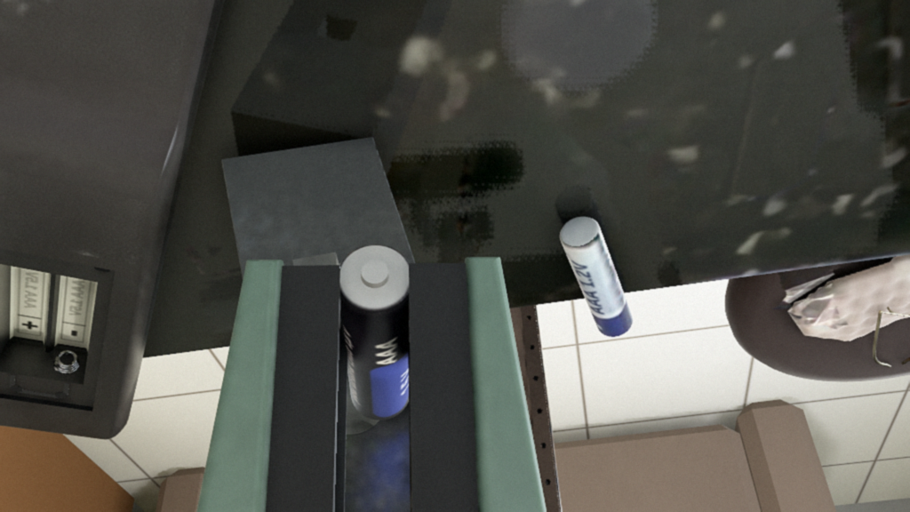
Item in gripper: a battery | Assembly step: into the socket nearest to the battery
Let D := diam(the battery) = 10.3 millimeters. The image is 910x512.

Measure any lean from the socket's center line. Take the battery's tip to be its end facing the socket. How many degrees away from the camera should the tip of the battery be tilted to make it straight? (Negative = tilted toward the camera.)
-10°

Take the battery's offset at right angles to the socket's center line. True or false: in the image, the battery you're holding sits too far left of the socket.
False

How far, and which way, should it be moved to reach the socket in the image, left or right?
5.3 mm left

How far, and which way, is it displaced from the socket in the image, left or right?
5.3 mm right
